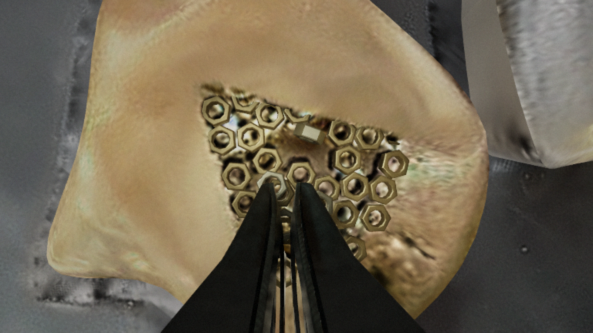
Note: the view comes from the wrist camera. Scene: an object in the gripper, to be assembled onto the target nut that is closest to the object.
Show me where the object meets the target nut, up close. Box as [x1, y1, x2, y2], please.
[240, 180, 340, 280]
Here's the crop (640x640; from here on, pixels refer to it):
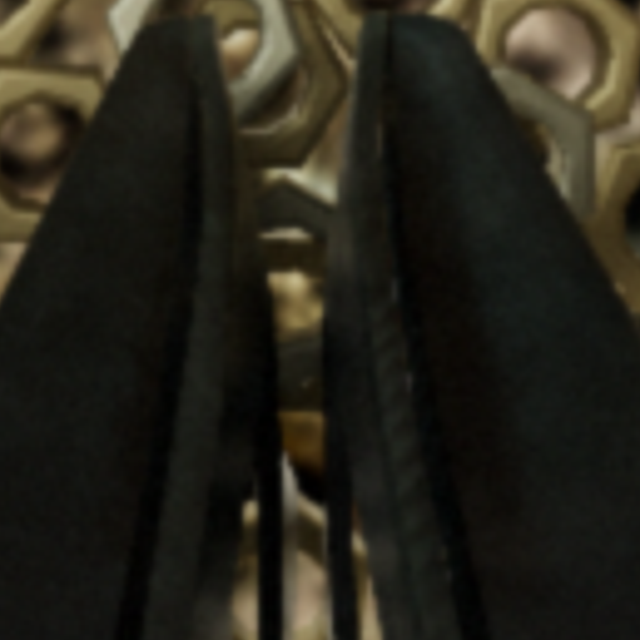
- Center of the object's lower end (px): [286, 275]
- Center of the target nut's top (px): [287, 326]
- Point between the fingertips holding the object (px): [280, 142]
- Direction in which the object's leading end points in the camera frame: [-0.03, 0.03, 1.00]
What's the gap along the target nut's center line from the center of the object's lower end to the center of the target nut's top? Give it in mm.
Unclear from nearly end-on: roughly 0 to 6 mm. A side view would help.
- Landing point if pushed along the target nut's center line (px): [284, 269]
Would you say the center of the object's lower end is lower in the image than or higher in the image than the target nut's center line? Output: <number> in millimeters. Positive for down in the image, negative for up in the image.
-2.6
